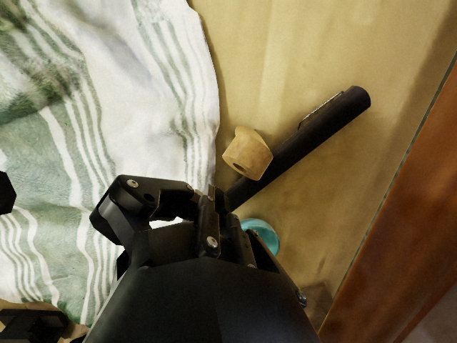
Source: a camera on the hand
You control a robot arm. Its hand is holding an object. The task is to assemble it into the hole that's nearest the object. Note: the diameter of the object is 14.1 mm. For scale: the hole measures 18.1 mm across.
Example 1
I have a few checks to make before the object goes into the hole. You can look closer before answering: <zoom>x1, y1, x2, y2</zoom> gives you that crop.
<zoom>170, 130, 270, 230</zoom>
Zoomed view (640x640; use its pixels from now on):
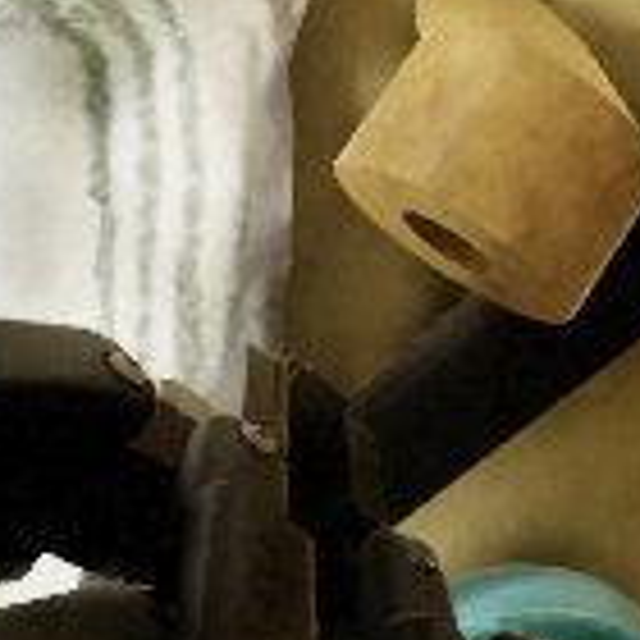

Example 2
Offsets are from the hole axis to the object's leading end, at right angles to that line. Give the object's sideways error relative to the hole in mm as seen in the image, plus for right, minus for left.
-6.0 mm

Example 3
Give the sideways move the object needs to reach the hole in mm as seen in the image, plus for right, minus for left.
+6.0 mm

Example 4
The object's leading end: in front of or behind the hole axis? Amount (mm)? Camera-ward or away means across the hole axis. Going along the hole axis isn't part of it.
Can't tell exactly from this view: probably between 2.0 mm in front and 13.0 mm behind. I'd look again from closer, or from another side.

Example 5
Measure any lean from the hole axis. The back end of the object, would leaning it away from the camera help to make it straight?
Yes

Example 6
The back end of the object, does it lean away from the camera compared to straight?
No

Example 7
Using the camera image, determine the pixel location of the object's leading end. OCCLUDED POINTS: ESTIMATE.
[315, 376]

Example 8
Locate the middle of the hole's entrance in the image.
[449, 245]

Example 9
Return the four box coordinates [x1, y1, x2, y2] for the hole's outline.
[401, 210, 499, 278]

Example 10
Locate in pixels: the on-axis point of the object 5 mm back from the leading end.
[297, 403]

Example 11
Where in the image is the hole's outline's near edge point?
[457, 234]

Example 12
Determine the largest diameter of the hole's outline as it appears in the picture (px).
116

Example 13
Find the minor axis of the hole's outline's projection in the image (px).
25

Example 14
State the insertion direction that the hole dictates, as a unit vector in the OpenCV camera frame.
[0.55, -0.82, 0.17]

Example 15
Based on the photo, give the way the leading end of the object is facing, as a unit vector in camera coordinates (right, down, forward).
[0.54, -0.80, 0.27]

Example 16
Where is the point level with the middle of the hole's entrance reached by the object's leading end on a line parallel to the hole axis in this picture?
[415, 227]
